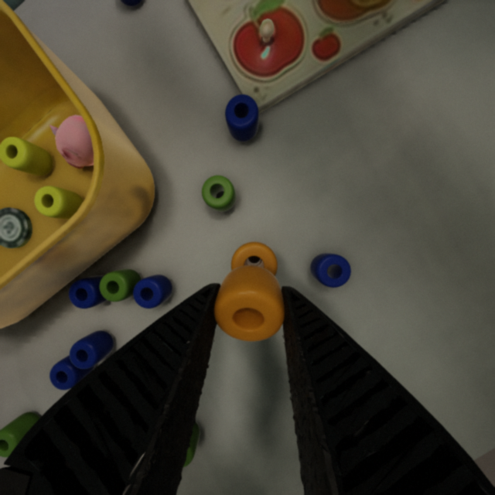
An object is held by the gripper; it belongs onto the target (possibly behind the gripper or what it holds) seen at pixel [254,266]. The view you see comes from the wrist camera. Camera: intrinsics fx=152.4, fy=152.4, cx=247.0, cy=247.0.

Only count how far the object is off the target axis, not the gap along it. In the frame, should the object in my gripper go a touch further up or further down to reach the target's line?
up

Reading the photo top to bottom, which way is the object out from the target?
Toward the bottom

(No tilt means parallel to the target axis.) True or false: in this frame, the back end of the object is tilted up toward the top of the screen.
False

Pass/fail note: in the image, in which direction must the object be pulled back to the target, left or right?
Right
